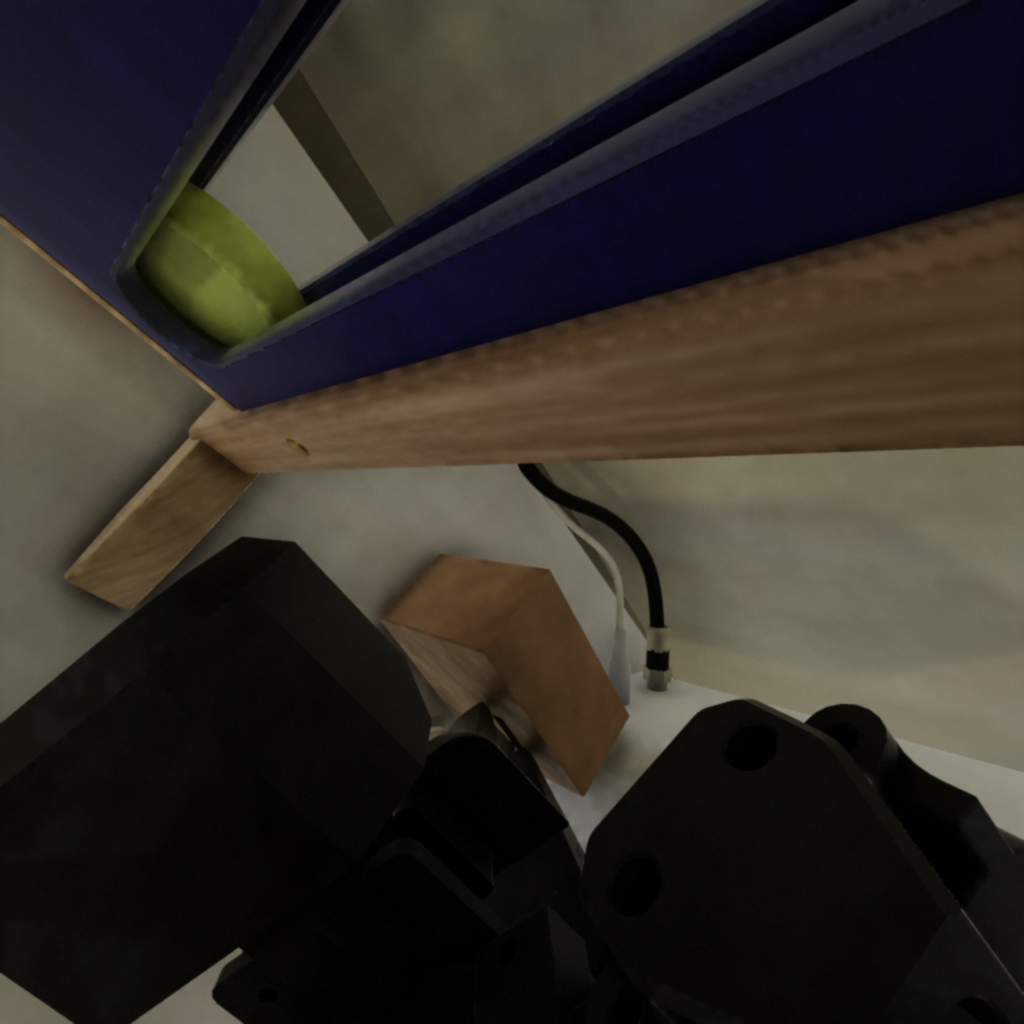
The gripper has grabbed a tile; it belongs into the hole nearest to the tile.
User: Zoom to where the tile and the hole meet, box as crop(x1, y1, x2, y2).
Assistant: crop(460, 690, 560, 790)
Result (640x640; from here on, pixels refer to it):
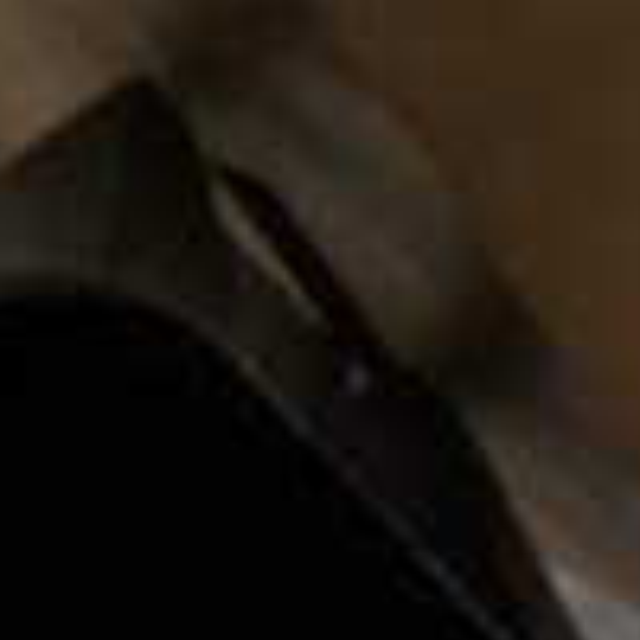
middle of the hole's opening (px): (319, 285)
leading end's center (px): (230, 241)
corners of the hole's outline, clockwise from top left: (199, 152), (269, 183), (437, 415), (366, 381)
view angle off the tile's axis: 79 degrees
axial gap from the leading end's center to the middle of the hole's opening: 1 mm
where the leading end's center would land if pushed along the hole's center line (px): (244, 221)
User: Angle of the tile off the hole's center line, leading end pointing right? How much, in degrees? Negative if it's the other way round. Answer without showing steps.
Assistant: +1
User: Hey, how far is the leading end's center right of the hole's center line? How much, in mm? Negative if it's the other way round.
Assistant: -5
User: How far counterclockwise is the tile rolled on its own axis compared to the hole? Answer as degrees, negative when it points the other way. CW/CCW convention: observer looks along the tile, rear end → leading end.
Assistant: +17
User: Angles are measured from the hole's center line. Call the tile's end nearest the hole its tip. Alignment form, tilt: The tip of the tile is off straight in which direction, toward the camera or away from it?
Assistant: The tip is off straight by 3° toward the camera.
